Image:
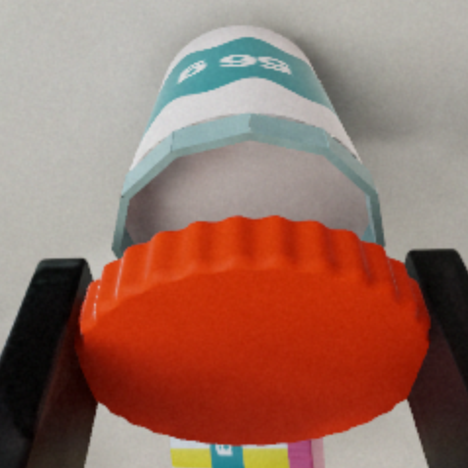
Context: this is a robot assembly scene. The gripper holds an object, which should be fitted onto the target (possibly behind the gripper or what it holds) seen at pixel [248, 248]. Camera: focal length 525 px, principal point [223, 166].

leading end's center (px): [250, 328]
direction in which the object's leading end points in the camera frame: [0.00, -0.66, 0.76]
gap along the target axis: 12.1 mm
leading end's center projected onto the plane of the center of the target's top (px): [247, 269]
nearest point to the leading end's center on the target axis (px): [251, 305]
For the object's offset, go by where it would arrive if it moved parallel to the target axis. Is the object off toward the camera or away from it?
away
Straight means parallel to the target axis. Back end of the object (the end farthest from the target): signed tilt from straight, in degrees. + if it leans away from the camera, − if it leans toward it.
5°
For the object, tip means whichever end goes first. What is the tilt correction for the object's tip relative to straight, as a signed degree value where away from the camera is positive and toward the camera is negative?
+5°
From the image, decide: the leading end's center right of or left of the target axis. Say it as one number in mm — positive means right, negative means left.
-0.3
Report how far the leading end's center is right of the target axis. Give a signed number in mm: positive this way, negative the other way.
-0.3
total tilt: 5°
